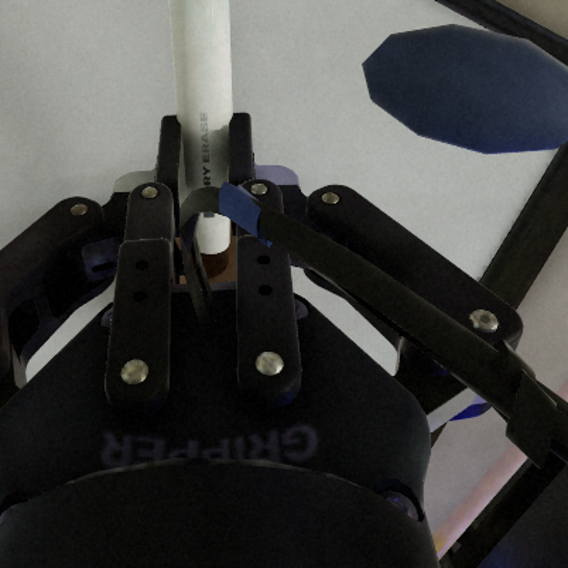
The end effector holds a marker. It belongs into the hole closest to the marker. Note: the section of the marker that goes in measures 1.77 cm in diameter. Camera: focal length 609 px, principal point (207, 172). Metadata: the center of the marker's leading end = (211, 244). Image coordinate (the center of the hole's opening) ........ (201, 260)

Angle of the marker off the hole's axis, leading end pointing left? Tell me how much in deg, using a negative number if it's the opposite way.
0

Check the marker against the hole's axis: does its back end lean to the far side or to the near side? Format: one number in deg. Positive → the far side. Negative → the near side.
6

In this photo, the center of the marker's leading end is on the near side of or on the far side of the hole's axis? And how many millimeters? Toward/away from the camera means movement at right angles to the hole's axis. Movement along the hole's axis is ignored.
0.2 mm to the far side

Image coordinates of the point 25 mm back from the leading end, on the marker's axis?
(208, 184)

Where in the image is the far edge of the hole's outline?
(200, 242)

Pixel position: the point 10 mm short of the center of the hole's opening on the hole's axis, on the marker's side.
(200, 239)

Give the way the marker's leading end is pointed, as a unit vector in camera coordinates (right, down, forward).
[0.05, 0.88, 0.47]

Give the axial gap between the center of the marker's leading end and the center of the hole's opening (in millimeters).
7.0

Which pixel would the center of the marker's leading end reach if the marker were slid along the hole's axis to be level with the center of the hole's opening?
(212, 259)
